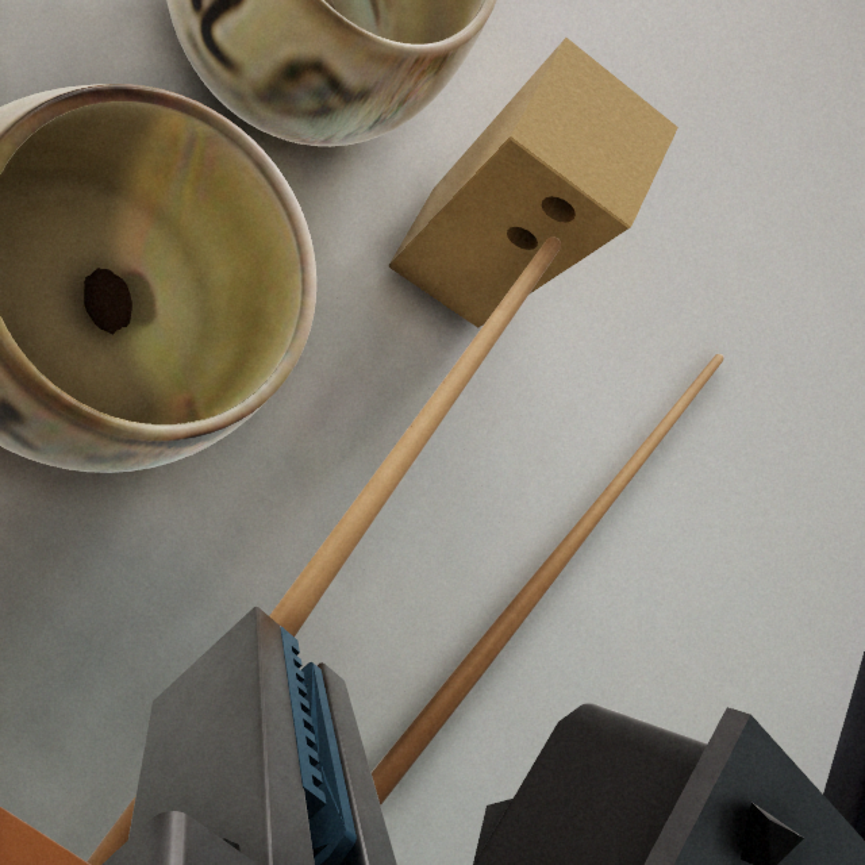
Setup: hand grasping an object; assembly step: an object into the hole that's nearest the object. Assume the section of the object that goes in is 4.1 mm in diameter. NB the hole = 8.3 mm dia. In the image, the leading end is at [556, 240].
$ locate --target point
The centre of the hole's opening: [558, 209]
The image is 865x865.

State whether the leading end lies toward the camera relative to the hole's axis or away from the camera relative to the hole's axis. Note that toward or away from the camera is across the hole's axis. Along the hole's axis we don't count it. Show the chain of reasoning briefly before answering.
Leading end at [556, 240], hole at [558, 209]
Gap along the axis ≈ 4.1 mm
Pushed straight in, it lands at [563, 226]
Its miss has a component of 13.1 px away from the camera
Scale that way ≈ 2.6 px/mm
Offset = 13.1 / 2.6 = 5.0 mm
Answer: Away

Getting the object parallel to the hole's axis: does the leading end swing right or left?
Left

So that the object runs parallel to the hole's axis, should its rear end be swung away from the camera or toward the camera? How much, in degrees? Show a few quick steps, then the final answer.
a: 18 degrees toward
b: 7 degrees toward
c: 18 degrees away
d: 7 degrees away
If it were straight, the object would be seen about 56° from end-on
It's seen about 49° from end-on
Its rear end leans 56 - 49 = 7° toward the camera, so its leading end points away from the camera
Answer: d

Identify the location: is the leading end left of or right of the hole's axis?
Right
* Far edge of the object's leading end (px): [553, 245]
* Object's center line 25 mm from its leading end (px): [505, 312]
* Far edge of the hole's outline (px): [553, 219]
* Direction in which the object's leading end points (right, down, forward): [0.52, -0.73, 0.44]
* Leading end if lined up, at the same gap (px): [551, 223]
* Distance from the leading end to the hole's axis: 5.8 mm
